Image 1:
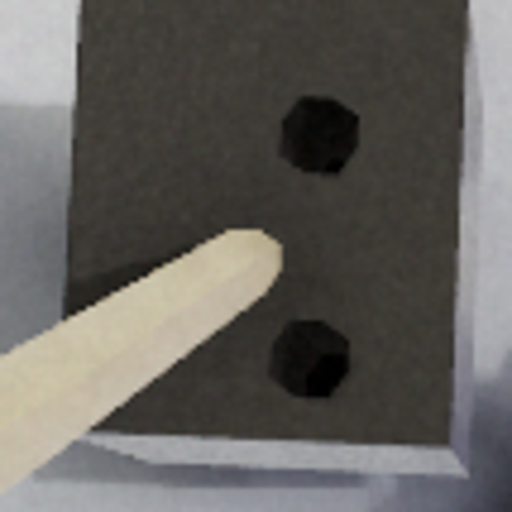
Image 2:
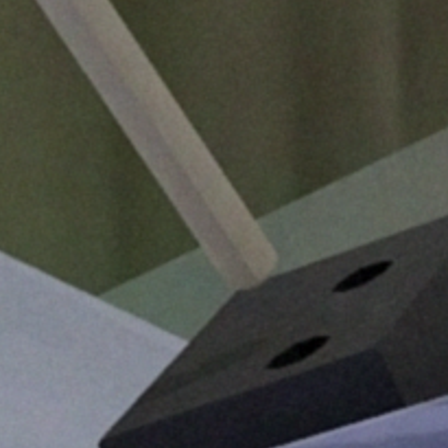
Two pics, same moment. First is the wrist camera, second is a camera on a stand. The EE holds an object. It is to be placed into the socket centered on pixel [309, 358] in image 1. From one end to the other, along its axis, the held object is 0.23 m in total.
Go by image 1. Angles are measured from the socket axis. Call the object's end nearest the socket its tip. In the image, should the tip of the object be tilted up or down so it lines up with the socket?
down

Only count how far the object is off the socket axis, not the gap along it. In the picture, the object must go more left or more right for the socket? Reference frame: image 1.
More right

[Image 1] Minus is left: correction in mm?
5 mm

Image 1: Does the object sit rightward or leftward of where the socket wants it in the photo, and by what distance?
Leftward, 5 mm

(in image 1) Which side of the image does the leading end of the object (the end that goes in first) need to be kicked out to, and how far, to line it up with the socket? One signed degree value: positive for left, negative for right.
2°

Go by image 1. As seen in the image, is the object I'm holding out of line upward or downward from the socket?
upward
